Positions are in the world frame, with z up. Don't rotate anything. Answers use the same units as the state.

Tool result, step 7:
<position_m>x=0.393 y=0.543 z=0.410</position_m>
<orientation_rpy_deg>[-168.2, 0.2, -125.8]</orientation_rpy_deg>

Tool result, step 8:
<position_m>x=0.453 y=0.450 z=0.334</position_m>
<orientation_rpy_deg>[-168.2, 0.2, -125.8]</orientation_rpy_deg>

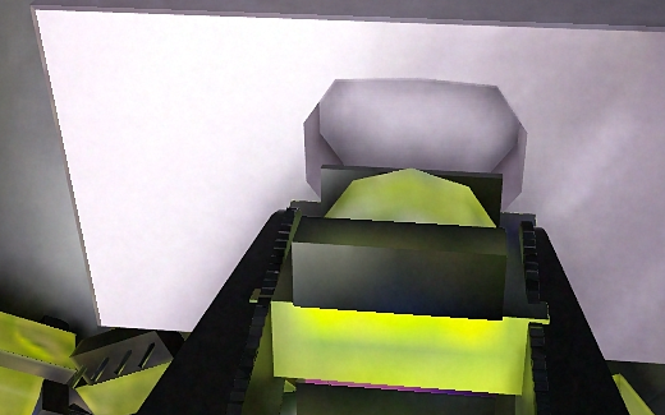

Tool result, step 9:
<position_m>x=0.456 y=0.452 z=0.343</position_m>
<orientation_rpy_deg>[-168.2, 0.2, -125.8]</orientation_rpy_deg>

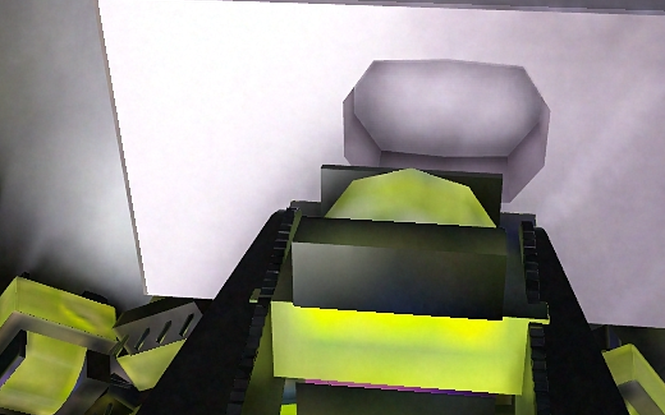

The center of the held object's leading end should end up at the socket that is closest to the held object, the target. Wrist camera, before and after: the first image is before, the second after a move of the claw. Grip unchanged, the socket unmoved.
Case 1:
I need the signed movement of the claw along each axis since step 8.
x=0.003 y=0.002 z=0.009
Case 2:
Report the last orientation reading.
[-168.2, 0.2, -125.8]
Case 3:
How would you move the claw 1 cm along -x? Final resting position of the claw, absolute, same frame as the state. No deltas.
x=0.446 y=0.452 z=0.343
